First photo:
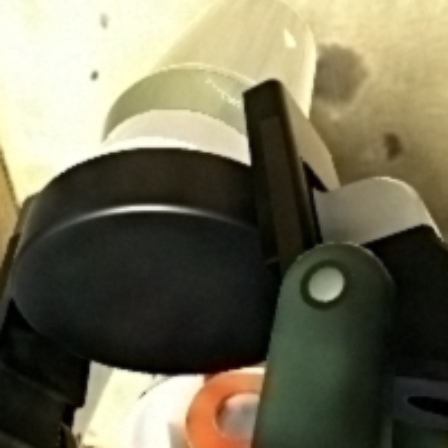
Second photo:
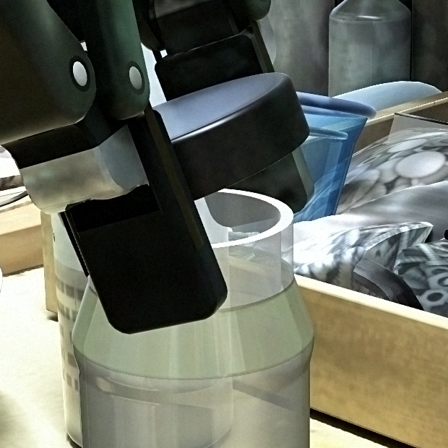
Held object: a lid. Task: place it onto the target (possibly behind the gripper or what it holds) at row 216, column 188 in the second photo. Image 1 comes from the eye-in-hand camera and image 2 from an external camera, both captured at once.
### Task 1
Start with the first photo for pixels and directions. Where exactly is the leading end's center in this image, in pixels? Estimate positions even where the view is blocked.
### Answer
(168, 248)
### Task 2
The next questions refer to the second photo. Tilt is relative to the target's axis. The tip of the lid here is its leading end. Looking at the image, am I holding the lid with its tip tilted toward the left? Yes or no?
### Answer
No
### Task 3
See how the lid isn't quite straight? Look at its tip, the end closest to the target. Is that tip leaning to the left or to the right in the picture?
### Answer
Right
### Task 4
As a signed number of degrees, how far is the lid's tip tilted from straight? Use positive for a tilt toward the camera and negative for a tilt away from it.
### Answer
+5°
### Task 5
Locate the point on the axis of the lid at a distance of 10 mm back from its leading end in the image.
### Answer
(165, 127)
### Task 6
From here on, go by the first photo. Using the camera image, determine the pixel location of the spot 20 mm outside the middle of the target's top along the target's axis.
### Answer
(131, 302)
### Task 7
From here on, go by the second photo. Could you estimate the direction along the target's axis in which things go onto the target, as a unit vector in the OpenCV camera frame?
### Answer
[0.05, 0.94, 0.33]
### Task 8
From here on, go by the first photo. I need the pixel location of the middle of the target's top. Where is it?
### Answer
(166, 229)
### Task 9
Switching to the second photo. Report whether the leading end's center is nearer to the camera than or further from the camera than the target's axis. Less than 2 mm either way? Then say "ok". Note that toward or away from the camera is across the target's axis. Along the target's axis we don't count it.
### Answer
nearer
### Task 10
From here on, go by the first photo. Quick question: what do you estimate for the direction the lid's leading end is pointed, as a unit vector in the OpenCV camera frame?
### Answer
[0.06, -0.66, 0.75]
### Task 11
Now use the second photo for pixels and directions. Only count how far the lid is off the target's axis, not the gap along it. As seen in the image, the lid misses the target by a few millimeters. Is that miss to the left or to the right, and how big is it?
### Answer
To the left, 1 mm
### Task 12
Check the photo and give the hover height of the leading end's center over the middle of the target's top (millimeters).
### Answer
9 mm
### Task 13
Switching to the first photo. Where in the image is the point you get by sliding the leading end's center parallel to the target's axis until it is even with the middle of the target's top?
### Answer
(182, 217)
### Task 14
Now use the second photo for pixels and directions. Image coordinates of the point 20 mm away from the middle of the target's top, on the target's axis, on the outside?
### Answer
(186, 116)
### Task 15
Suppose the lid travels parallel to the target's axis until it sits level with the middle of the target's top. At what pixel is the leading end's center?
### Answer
(185, 223)
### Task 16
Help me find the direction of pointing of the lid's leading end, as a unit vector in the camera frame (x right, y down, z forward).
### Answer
[0.36, 0.91, 0.22]
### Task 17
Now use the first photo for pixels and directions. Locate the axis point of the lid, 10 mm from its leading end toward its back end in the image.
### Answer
(165, 300)
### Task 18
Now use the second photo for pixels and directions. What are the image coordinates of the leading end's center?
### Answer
(184, 176)
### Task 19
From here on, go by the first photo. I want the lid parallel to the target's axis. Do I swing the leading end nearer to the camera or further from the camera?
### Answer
further
